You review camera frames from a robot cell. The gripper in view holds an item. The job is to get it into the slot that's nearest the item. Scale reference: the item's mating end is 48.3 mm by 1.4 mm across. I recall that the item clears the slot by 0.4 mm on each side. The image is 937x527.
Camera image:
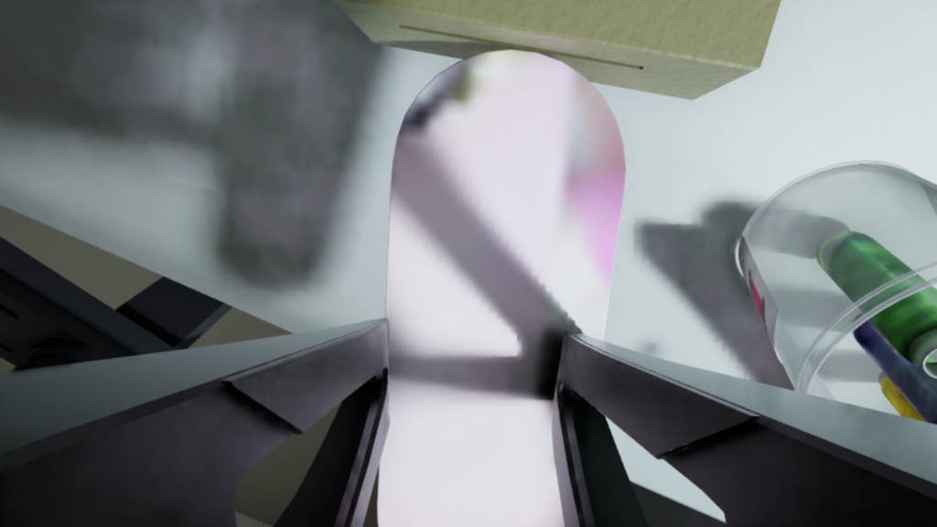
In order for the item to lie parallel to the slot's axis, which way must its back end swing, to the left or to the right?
left
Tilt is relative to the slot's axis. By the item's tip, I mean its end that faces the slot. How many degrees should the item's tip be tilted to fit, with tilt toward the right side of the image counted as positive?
7°
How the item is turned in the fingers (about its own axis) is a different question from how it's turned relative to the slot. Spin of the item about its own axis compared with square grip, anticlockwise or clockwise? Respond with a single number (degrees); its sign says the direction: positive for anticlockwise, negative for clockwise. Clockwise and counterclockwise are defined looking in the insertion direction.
4
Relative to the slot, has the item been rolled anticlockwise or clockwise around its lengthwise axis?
clockwise
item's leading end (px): [517, 50]
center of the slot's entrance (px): [517, 46]
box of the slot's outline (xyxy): [397, 26, 643, 67]
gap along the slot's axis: 0.6 mm
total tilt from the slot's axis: 7°
